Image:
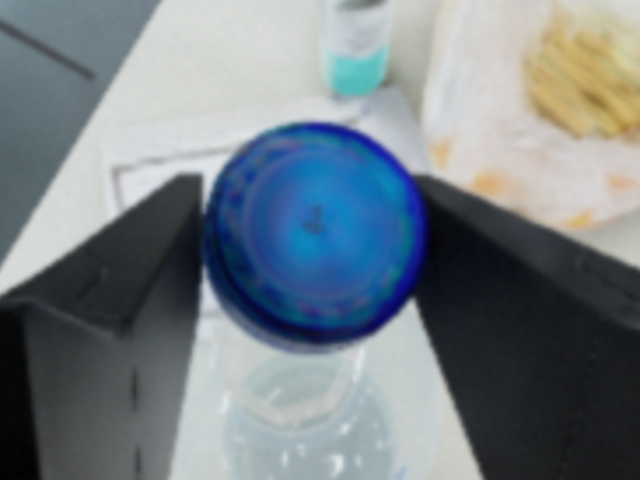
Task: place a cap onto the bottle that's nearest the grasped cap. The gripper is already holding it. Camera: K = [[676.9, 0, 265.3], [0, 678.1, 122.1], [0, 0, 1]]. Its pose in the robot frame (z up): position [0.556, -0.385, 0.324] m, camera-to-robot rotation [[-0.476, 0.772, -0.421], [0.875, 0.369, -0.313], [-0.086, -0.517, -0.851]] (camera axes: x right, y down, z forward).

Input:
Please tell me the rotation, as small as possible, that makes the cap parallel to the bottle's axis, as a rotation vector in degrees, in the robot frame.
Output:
[12, -3, 0]
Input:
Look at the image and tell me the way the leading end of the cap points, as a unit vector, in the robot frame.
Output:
[-0.06, -0.21, -0.98]
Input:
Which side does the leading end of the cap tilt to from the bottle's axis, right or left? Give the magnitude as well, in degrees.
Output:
8° left
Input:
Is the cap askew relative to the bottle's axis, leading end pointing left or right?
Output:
left
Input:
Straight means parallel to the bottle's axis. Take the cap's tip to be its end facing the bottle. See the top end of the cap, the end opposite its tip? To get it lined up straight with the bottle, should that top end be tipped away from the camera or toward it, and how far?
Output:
Away from the camera, 10 degrees.
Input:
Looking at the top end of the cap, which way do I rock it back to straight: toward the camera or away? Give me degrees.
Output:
Away from the camera, 10°
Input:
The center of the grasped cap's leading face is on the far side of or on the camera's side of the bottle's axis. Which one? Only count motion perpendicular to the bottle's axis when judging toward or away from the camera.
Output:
far side
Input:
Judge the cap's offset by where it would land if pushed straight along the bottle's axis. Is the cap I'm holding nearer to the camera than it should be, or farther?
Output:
It's farther than it should be.
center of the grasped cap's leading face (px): x=305, y=247
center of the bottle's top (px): x=285, y=337
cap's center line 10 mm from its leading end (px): x=313, y=232
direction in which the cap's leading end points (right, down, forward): [-0.07, 0.38, 0.92]
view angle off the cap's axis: 14°
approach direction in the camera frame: [0.09, 0.52, 0.85]
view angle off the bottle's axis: 14°
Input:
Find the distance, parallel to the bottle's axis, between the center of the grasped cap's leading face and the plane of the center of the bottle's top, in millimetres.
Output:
Hard to tell from nearly end-on: about 17 to 32 mm. A look from the side would settle it.
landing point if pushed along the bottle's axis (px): x=310, y=296
